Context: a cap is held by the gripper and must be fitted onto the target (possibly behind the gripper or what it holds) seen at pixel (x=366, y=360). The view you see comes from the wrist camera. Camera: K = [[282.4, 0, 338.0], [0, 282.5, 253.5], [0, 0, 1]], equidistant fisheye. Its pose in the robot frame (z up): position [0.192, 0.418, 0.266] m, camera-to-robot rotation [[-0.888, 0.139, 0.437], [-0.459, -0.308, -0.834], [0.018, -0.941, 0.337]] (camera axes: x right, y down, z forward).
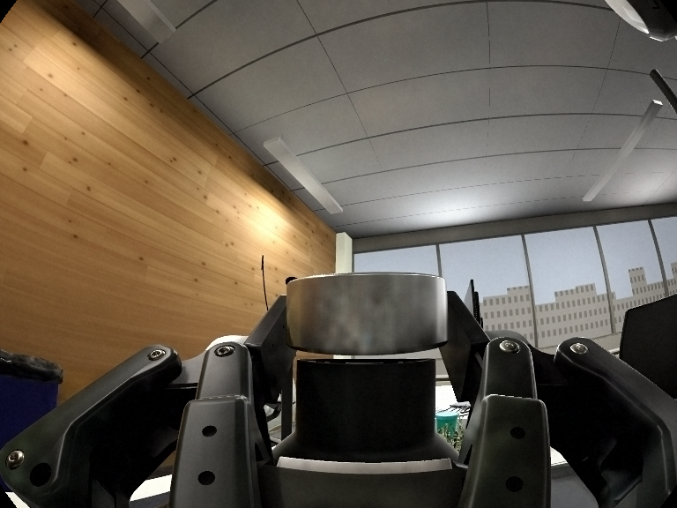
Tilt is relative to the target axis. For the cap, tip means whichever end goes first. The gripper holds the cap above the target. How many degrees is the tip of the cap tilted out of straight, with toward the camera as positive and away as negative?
-6.5°
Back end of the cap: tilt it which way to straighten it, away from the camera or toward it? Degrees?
Away from the camera, 6.5°
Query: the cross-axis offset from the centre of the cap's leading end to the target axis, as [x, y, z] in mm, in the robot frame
[0.6, -0.5, 0.0]
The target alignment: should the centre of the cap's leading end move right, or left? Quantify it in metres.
Left, 0.0004 m
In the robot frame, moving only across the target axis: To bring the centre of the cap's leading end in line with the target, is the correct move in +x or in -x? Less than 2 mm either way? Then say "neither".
neither
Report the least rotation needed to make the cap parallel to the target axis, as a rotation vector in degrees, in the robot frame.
[6, 2, 0]
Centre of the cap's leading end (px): (367, 346)
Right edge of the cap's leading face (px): (445, 342)
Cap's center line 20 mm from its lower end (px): (366, 290)
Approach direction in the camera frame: [-0.02, 0.94, -0.34]
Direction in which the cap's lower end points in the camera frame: [0.00, 0.97, -0.23]
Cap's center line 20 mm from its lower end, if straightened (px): (367, 291)
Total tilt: 6.5°
